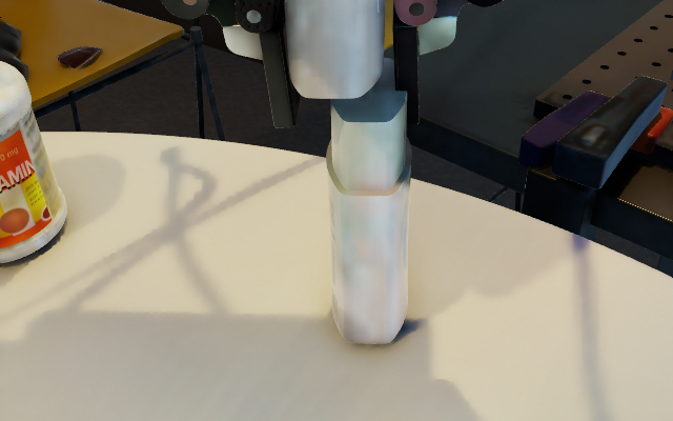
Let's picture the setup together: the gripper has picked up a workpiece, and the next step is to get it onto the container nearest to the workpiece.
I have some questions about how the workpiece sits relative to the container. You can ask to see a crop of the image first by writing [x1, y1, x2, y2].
[200, 0, 430, 230]
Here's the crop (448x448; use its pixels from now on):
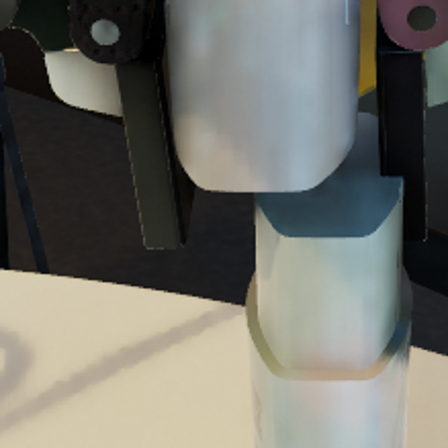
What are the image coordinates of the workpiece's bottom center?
[266, 129]
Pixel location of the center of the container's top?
[328, 169]
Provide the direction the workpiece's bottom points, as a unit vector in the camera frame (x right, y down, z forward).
[0.02, 0.83, 0.56]
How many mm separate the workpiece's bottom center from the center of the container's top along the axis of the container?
7.5 mm
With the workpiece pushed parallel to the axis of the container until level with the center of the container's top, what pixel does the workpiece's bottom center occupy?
[267, 169]
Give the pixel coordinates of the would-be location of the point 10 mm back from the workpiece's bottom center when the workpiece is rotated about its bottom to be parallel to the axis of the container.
[263, 72]
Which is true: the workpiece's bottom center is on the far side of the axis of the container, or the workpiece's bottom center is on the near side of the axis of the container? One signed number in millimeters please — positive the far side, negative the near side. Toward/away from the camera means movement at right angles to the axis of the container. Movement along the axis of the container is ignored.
+0.6
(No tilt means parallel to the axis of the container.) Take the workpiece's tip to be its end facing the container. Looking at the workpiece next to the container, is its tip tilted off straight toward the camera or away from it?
Its tip is tilted off toward the camera.
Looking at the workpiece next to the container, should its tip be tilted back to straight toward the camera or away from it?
Its tip should be tilted back away from the camera.
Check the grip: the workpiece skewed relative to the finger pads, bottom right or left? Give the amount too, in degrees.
Left, 3°
